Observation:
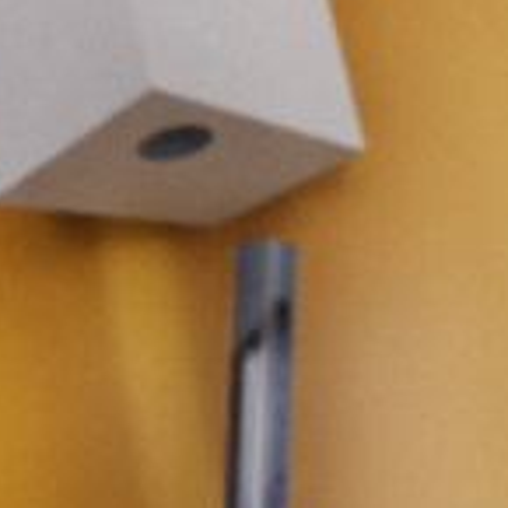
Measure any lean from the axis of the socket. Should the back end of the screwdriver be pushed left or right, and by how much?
Right, 17°

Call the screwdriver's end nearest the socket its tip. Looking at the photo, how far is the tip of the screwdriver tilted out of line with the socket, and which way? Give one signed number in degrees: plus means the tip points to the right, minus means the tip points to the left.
17°

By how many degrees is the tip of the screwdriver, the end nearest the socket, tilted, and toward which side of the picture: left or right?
17° to the right

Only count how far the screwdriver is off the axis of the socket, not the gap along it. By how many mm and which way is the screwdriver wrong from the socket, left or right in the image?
6.7 mm right
